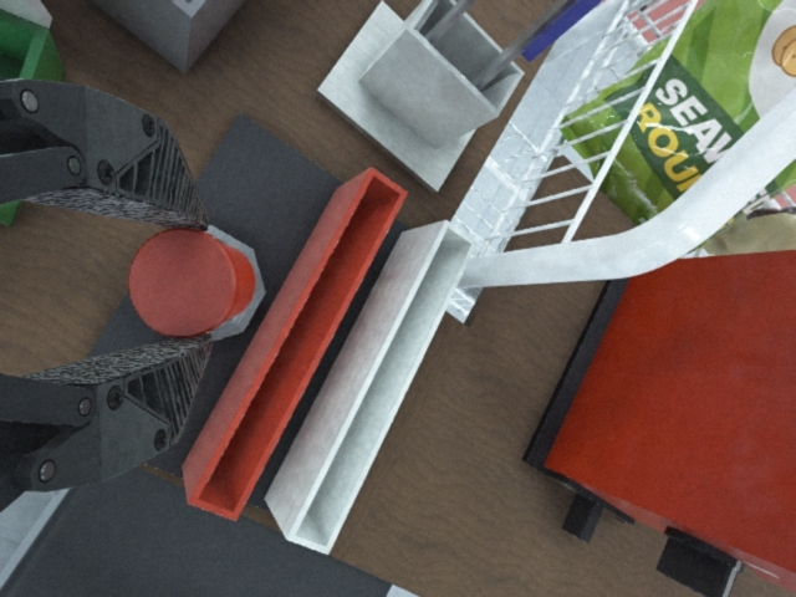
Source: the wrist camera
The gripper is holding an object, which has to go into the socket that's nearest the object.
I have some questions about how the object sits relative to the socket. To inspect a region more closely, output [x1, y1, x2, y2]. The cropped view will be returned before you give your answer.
[60, 180, 300, 420]
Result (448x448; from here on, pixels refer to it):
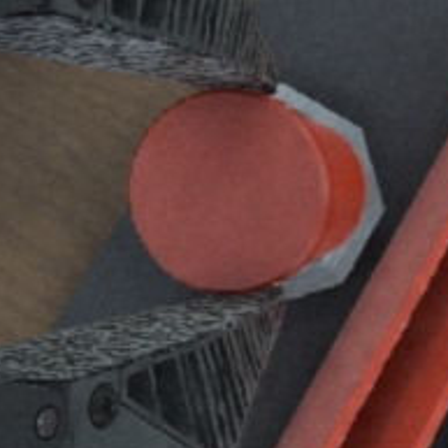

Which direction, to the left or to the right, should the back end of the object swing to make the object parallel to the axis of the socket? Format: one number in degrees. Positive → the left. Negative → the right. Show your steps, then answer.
Leading end at (297, 190)
30 mm back along its center line: (235, 191)
If it were straight, that would be at (313, 185)
The difference has a component of 76.3 px to the left
At about 5.36 px/mm, that's 76.3 / 5.36 = 14.2 mm
Its back end leans asin(14.2 / 30) = 28° that way, so its leading end points to the right
Answer: -28

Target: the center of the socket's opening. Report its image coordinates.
(270, 195)

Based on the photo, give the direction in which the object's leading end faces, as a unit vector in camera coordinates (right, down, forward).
[0.07, -0.04, 1.00]

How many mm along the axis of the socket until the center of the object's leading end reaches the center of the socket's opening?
Can't tell exactly from nearly end-on: probably 25 to 53 mm. A look from the side would help.

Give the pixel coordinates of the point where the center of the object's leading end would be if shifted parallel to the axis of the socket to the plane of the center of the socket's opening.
(283, 194)
